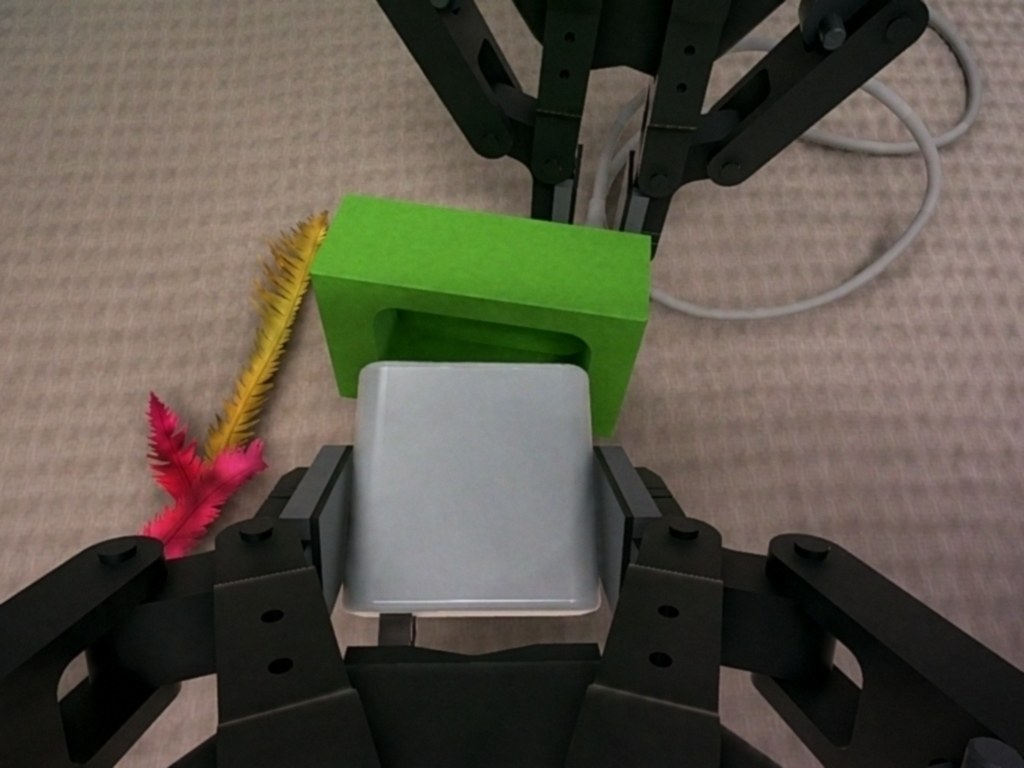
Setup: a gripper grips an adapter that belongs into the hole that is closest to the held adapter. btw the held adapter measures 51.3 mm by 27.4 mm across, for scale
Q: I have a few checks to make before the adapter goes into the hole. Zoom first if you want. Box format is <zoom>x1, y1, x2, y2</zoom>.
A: <zoom>360, 190, 860, 690</zoom>
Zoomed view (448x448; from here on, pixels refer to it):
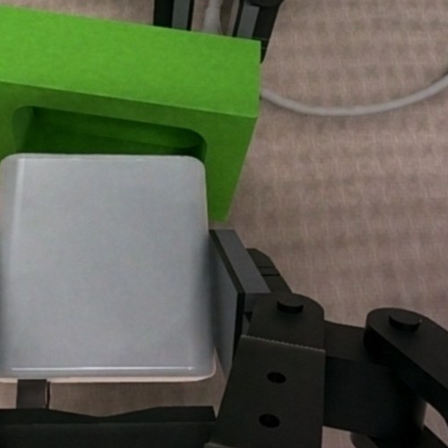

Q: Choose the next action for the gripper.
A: Tilt the adapter's back end 12° left and 15° to the near side, pivoting on its leading end. Move the adapter 3.4 mm to the far side. Then push it straight in.

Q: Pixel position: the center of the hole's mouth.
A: [107, 153]

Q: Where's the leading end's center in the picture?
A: [102, 172]

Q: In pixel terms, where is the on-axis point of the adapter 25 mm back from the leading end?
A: [101, 266]

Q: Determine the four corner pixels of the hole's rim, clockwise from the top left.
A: [8, 102], [211, 131], [196, 198], [19, 171]

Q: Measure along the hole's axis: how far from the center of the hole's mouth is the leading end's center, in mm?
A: 9.5 mm

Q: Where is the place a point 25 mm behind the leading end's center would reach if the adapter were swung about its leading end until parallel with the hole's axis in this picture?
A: [83, 253]

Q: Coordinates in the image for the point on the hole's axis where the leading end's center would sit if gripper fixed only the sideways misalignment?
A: [101, 179]

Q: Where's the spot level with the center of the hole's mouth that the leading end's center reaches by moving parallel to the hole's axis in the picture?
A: [109, 145]

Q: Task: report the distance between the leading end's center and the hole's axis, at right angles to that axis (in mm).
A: 3.4

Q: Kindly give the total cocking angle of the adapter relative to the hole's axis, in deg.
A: 19
